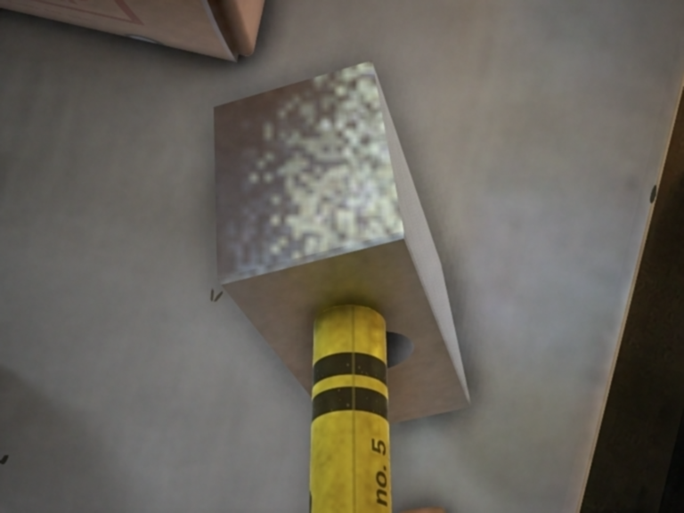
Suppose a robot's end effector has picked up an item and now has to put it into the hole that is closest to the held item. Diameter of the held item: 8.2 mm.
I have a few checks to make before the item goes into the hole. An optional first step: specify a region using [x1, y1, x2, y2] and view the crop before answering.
[160, 150, 480, 470]
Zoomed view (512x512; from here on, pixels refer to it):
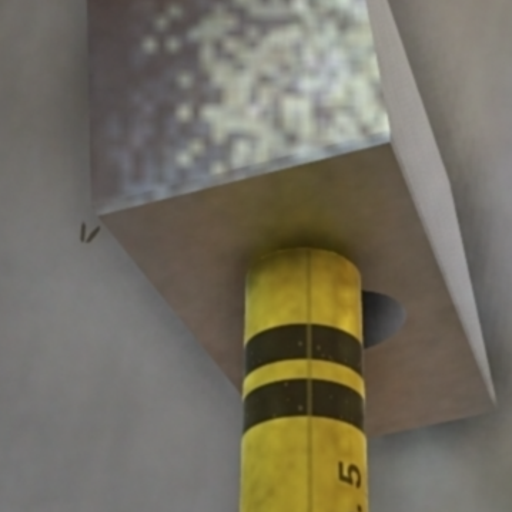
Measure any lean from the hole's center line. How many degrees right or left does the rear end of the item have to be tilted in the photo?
6° right.
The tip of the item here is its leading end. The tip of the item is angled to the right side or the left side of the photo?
It is angled to the right side.
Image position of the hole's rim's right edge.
[405, 315]
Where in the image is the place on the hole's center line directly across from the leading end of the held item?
[339, 329]
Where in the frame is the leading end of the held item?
[303, 274]
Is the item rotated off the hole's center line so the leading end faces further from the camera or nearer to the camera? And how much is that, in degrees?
1° further
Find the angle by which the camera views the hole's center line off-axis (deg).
63
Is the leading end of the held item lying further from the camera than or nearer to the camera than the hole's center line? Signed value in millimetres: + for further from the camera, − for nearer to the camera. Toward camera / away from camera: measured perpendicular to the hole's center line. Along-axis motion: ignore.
-9.3
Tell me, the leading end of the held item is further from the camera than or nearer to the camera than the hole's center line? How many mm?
9.3 mm nearer
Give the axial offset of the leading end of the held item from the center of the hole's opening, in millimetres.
0.5
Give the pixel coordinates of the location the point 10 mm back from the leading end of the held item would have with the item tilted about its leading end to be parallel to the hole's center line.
[319, 402]
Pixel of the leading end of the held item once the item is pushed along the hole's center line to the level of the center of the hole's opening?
[302, 268]
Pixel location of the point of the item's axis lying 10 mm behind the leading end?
[303, 403]
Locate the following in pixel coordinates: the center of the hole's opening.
[339, 324]
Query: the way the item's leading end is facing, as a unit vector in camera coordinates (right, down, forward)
[0.00, -0.82, 0.57]
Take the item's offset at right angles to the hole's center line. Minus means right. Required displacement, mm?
-2.1 mm
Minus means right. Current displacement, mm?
2.1 mm
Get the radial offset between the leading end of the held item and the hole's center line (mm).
9.5
